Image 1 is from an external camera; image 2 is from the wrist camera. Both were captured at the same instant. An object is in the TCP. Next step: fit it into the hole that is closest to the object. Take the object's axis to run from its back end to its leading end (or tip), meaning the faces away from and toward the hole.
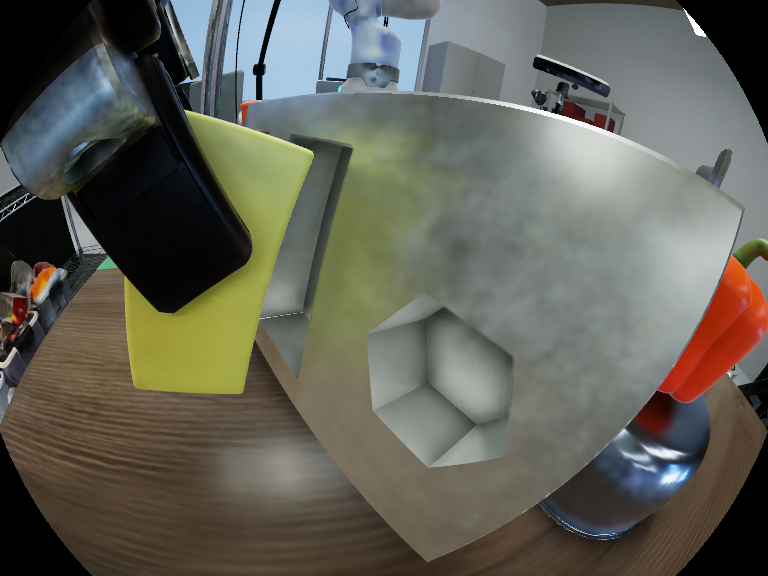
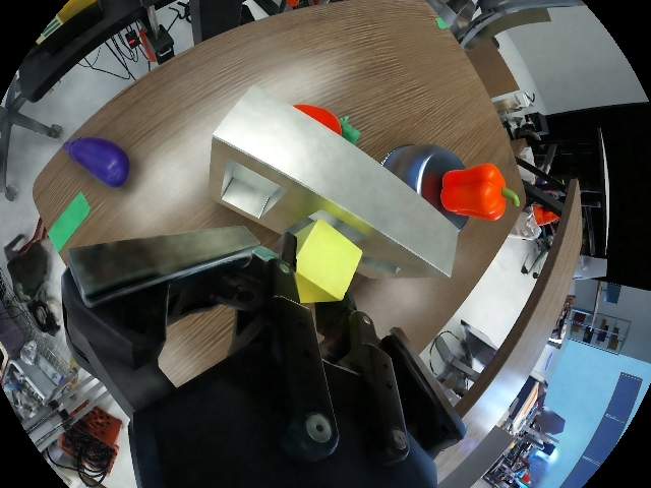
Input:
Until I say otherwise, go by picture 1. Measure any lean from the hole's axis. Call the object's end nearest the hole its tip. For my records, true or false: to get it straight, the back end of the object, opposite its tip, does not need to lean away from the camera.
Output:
True

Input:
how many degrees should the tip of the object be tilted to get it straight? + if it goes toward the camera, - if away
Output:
-5°

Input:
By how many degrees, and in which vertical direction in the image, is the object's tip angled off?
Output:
12° down

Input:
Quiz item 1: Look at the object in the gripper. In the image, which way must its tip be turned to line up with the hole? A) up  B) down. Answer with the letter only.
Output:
A

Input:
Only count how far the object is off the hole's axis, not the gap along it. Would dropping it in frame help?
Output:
No

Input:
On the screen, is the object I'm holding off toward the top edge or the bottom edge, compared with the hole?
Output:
bottom

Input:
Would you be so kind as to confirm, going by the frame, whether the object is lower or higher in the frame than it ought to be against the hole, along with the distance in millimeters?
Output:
Lower, 2.3 mm
